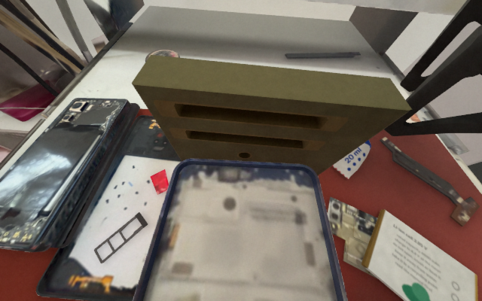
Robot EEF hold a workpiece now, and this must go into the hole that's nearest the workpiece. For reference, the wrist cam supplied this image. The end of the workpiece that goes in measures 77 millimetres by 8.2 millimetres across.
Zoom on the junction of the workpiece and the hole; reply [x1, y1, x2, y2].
[110, 11, 400, 301]
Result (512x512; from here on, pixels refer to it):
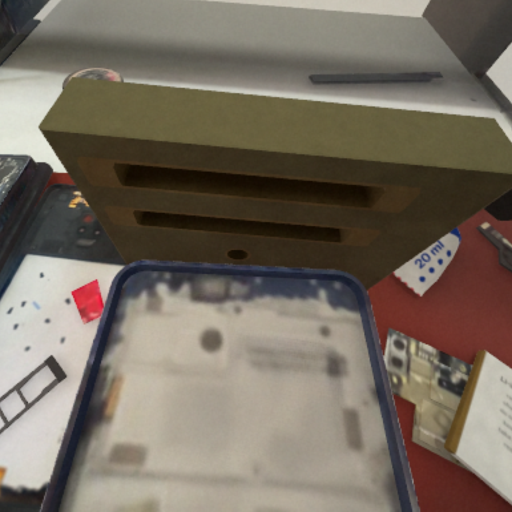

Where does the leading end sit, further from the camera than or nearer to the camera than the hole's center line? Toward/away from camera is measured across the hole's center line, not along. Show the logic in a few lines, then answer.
Leading end at [240, 268], hole at [242, 227]
Gap along the axis ≈ 17.7 mm
Pushed straight in, it lands at [242, 223]
Its miss has a component of 3.6 px nearer to the camera
Scale that way ≈ 1.59 px/mm
Offset = 3.6 / 1.59 = 2.3 mm
Answer: nearer

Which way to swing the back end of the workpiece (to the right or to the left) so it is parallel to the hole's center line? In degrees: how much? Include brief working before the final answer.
Leading end at [240, 268]
50 mm back along its center line: [233, 468]
If it were straight, that would be at [229, 467]
The difference has a component of 3.3 px to the right
At about 4.44 px/mm, that's 3.3 / 4.44 = 0.7 mm
Its back end leans asin(0.7 / 50) = 1° that way, so its leading end points to the left
Answer: 1° left

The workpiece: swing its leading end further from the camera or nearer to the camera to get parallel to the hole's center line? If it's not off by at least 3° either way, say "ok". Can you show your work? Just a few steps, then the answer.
If it were straight, the workpiece would be seen about 64° from end-on
It's seen about 63° from end-on
Its back end leans 64 - 63 = 1° nearer to the camera, so its leading end points further from the camera
Answer: ok

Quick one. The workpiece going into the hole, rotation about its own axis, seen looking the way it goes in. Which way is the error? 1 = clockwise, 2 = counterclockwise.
2
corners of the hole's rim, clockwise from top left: [131, 209], [353, 229], [342, 242], [138, 225]
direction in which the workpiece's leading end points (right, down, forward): [0.05, -0.85, 0.53]
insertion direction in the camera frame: [0.07, -0.86, 0.50]
